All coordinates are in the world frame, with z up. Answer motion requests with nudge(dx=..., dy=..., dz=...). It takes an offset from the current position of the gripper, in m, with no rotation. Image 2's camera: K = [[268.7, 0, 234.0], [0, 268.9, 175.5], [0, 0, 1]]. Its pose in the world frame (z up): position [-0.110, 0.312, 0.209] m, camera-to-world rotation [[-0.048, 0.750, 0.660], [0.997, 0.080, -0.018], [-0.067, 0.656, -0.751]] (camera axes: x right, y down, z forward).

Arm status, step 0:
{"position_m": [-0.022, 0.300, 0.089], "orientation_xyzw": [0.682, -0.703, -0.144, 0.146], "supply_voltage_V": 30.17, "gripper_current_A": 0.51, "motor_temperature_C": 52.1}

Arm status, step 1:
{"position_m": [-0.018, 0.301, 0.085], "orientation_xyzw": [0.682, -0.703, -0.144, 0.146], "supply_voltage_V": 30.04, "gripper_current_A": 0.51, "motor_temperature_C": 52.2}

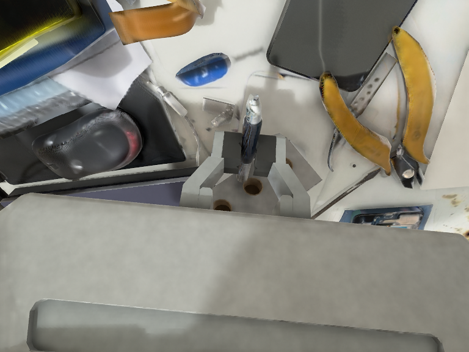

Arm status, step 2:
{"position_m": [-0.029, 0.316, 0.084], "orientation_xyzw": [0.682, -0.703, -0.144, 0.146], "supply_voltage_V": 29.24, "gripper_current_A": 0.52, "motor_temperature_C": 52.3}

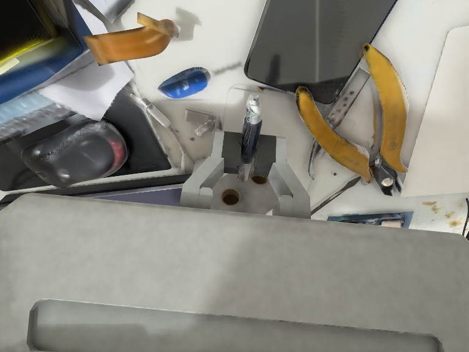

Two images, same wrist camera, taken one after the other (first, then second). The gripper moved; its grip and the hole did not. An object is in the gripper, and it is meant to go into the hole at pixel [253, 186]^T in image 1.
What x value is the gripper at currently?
-0.029
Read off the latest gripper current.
0.52 A
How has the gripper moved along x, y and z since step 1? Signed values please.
[-0.011, 0.015, -0.001]
